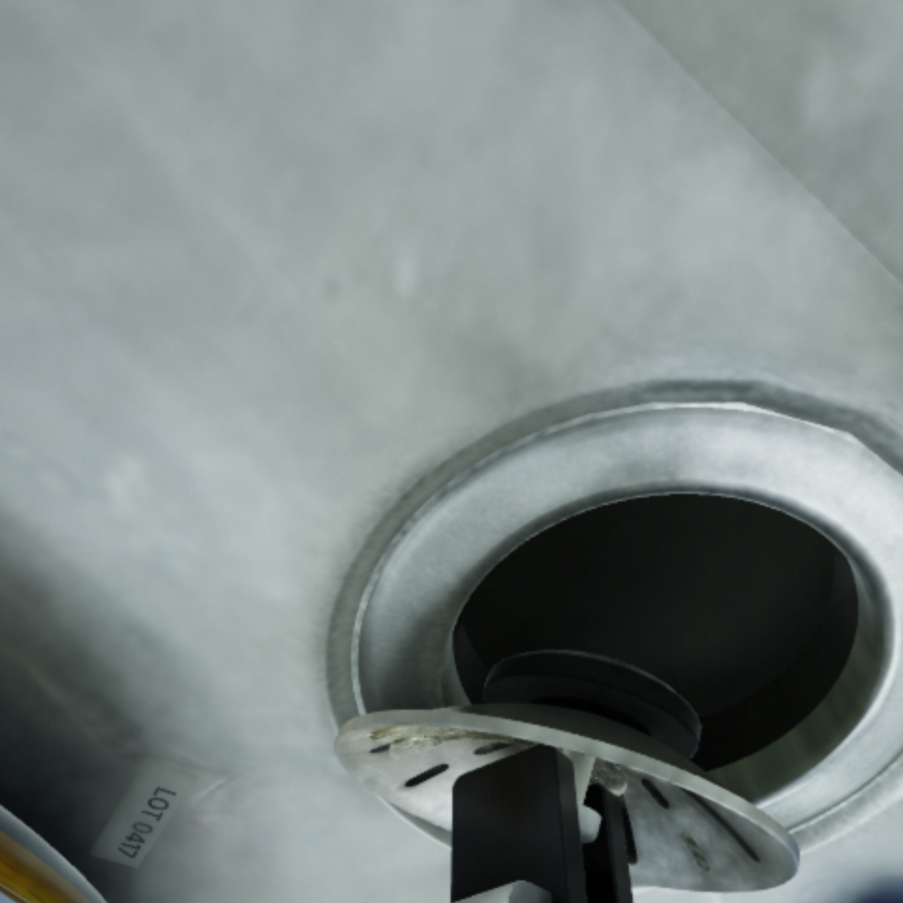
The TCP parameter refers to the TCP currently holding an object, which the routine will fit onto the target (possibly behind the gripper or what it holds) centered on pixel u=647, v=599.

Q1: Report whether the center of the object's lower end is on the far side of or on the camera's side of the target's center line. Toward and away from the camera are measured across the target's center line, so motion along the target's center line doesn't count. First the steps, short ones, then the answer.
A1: Leading end at (597, 693), target at (647, 599)
Gap along the axis ≈ 30.4 mm
Pushed straight on, it lands at (589, 599)
Its miss has a component of 7.7 px towards the camera
Scale that way ≈ 3.56 px/mm
Offset = 7.7 / 3.56 = 2.2 mm
=> Camera's side
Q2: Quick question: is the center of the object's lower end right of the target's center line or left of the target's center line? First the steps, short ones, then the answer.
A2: Leading end at (597, 693), target at (647, 599)
Gap along the axis ≈ 30.4 mm
Pushed straight on, it lands at (589, 599)
Its miss has a component of 57.5 px left
Scale that way ≈ 4.46 px/mm
Offset = 57.5 / 4.46 = 12.9 mm
=> Left
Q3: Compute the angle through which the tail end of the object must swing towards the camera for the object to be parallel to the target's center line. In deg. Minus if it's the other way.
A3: +20
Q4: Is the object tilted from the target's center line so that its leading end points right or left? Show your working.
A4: Leading end at (597, 693)
10 mm back along its center line: (584, 740)
If it were straight, that would be at (600, 731)
The difference has a component of 18.3 px left
At about 5.37 px/mm, that's 18.3 / 5.37 = 3.4 mm
Its tail end leans asin(3.4 / 10) = 20° that way, so its leading end points right
=> Right
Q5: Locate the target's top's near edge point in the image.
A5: (629, 423)
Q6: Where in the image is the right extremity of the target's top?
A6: (832, 573)
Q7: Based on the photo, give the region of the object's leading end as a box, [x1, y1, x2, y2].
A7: [503, 643, 693, 734]
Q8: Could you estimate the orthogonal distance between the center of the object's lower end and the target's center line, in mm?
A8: 13.1
